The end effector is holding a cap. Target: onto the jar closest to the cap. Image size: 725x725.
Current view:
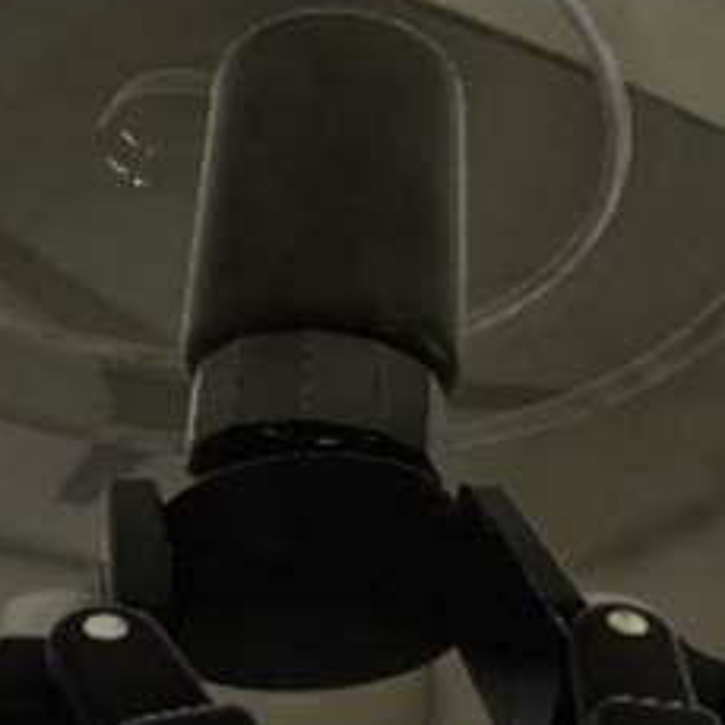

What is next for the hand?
Swing the cap's back end 9° left and 6° away from the camera, pivoting on its leading end. Shift the cap 3.9 mm away from the camera. Then push it straight on.
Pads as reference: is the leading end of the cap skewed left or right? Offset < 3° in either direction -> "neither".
neither
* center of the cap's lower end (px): (304,526)
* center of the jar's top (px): (312,475)
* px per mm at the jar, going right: 7.0
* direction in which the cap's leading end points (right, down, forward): [0.00, -0.90, 0.43]
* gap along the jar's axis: 9.2 mm
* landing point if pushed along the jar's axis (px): (309,464)
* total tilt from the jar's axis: 11°
